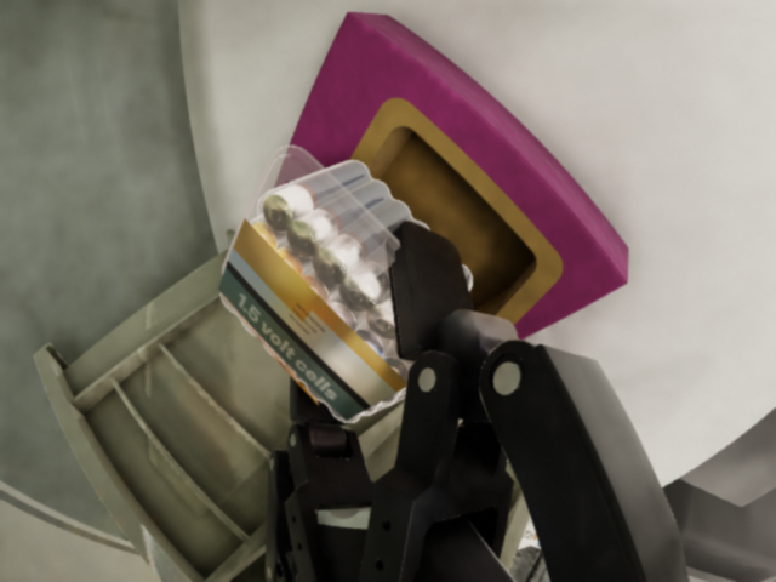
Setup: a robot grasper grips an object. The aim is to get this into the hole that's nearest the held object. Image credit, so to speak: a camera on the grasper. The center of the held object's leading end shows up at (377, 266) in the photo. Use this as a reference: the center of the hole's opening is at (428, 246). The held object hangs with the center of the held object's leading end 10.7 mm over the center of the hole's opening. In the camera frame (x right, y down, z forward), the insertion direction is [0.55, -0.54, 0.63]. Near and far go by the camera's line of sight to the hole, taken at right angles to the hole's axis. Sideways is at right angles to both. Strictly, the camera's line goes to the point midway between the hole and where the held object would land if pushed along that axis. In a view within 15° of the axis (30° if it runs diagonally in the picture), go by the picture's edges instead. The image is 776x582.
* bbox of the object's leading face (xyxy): [293, 162, 469, 351]
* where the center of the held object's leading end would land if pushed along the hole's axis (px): (393, 252)
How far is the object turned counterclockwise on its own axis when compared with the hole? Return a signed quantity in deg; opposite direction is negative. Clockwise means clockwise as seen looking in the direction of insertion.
-1
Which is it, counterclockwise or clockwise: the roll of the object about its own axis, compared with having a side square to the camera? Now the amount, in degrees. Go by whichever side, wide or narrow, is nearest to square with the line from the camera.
2° counterclockwise
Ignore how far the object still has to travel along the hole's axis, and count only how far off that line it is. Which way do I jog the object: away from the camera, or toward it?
toward
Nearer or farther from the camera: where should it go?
nearer
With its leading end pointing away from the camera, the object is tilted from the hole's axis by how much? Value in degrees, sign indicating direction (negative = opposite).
11
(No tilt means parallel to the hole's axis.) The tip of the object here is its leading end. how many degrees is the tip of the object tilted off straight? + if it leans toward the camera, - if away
-11°
